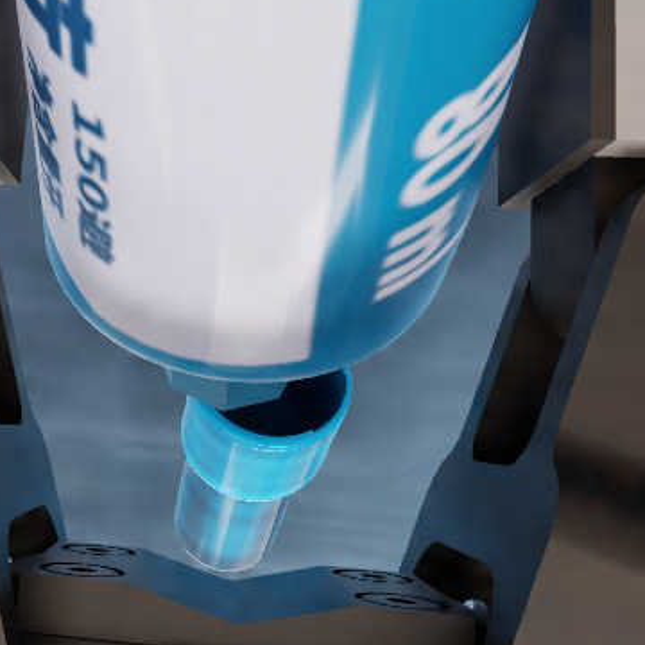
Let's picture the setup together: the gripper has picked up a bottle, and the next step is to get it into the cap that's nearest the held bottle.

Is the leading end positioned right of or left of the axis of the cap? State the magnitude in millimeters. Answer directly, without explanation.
Left, 6.4 mm
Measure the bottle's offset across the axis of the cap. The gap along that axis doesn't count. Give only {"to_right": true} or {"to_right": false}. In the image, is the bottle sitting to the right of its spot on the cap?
{"to_right": false}
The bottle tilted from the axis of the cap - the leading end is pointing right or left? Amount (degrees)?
Right, 5°
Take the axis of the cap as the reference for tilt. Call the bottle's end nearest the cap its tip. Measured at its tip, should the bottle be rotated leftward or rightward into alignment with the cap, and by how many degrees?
Leftward, 5°
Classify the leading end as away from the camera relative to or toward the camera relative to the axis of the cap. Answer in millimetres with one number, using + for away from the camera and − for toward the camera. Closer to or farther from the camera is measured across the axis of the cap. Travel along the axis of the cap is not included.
-5.8
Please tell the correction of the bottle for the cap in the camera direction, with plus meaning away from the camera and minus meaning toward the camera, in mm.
+5.8 mm
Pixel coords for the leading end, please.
(228, 350)
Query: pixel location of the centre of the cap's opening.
(271, 373)
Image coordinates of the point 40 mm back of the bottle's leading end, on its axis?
(251, 112)
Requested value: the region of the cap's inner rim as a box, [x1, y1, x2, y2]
[199, 317, 343, 435]
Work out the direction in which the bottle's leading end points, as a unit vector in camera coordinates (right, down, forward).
[0.06, 0.64, 0.76]
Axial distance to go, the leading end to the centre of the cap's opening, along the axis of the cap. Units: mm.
10.2 mm
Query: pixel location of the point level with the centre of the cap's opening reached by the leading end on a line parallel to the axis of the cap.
(218, 393)
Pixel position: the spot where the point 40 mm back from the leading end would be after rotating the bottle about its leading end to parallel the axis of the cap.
(283, 113)
